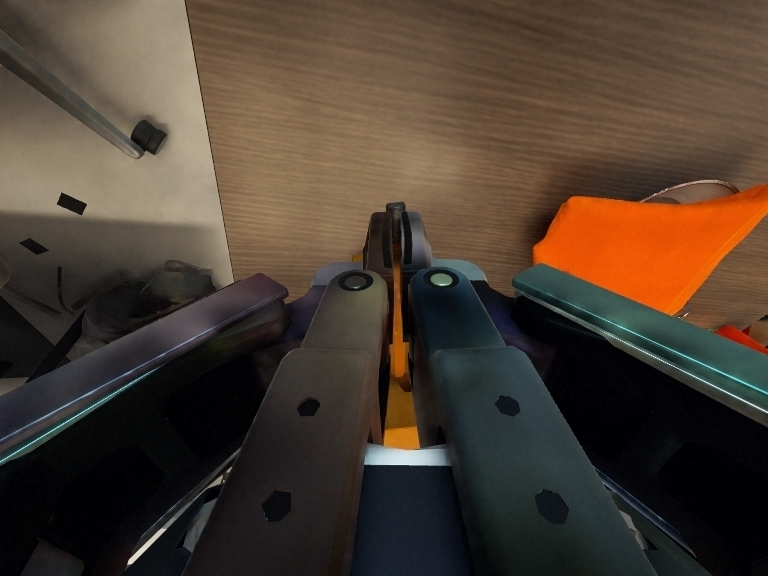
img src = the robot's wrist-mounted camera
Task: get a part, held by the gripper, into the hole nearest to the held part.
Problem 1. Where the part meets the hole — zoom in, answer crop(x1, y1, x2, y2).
crop(340, 310, 440, 410)
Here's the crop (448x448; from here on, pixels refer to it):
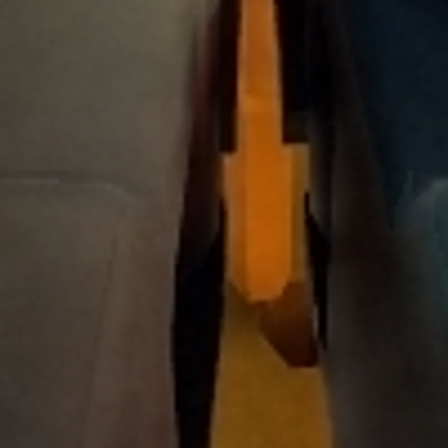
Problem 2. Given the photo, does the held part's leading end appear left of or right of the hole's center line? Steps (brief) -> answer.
Leading end at (260, 279), hole at (307, 322)
Gap along the axis ≈ 6.7 mm
Pushed straight in, it lands at (256, 309)
Its miss has a component of 52.7 px left
Scale that way ≈ 8.2 px/mm
Offset = 52.7 / 8.2 = 6.4 mm
So: left
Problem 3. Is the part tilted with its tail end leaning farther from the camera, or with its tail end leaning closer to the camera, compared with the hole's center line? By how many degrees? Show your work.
If it were straight, the part would be seen about 32° from end-on
It's seen about 30° from end-on
Its tail end leans 32 - 30 = 2° closer to the camera, so its leading end points farther from the camera
So: 2° closer
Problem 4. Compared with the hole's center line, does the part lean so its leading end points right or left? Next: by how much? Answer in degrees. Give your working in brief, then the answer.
Leading end at (260, 279)
30 mm back along its center line: (258, 131)
If it were straight, that would be at (282, 125)
The difference has a component of 22.8 px left
At about 9.59 px/mm, that's 22.8 / 9.59 = 2.4 mm
Its tail end leans asin(2.4 / 30) = 5° that way, so its leading end points right
So: 5° right
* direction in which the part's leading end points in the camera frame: [0.04, 0.71, 0.70]
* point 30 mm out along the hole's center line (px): (335, 177)
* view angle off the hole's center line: 31°
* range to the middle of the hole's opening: 17.5 cm
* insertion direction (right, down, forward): [-0.05, 0.73, 0.68]
